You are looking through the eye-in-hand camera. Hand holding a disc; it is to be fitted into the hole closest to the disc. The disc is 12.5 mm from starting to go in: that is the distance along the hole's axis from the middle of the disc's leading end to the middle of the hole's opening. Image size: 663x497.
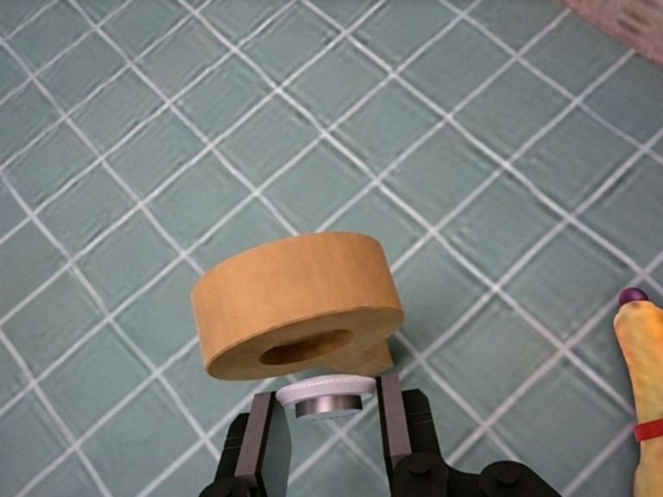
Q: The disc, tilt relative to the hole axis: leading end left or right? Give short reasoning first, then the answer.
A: Leading end at (325, 377)
10 mm back along its center line: (329, 412)
If it were straight, that would be at (334, 411)
The difference has a component of 5.3 px left
At about 3.51 px/mm, that's 5.3 / 3.51 = 1.5 mm
Its tail end leans asin(1.5 / 10) = 9° that way, so its leading end points right
=> right
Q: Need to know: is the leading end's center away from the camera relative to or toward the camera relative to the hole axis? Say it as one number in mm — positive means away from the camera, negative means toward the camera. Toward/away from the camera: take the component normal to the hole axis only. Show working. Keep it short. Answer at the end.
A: Leading end at (325, 377), hole at (307, 348)
Gap along the axis ≈ 12.5 mm
Pushed straight in, it lands at (314, 337)
Its miss has a component of 8.7 px toward the camera
Scale that way ≈ 0.8 px/mm
Offset = 8.7 / 0.8 = 10.9 mm
=> -10.9
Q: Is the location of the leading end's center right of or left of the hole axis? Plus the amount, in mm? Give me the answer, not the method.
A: 2.8 mm right
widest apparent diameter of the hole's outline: 101 px
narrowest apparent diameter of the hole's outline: 24 px
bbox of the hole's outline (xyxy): [258, 329, 355, 365]
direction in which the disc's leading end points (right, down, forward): [-0.12, -0.92, 0.36]
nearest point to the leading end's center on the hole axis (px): (318, 386)
